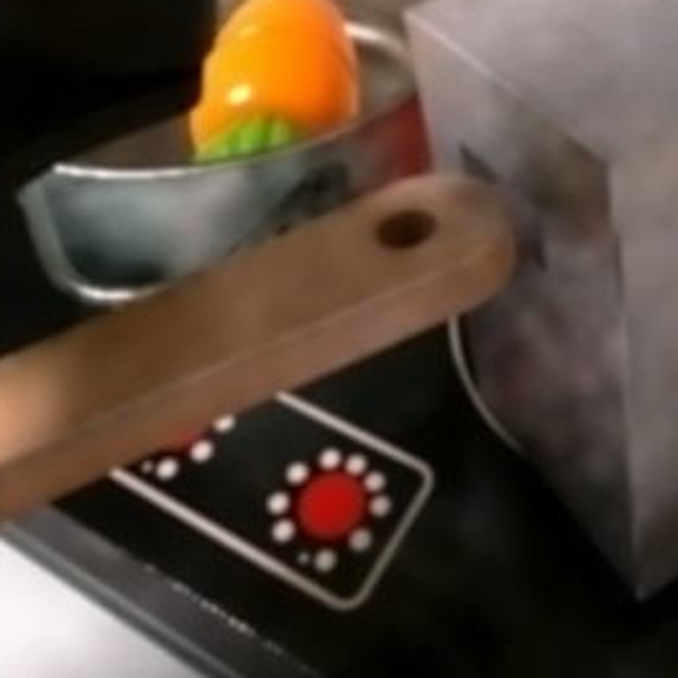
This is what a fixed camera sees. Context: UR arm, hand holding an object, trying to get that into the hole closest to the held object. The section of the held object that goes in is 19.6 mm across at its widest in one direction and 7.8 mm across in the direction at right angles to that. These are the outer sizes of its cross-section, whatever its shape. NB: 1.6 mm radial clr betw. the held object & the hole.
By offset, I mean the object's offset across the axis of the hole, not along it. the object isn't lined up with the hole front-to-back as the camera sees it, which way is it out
forward, toward the camera
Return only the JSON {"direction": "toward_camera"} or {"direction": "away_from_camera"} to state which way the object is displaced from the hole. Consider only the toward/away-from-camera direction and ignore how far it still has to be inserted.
{"direction": "toward_camera"}
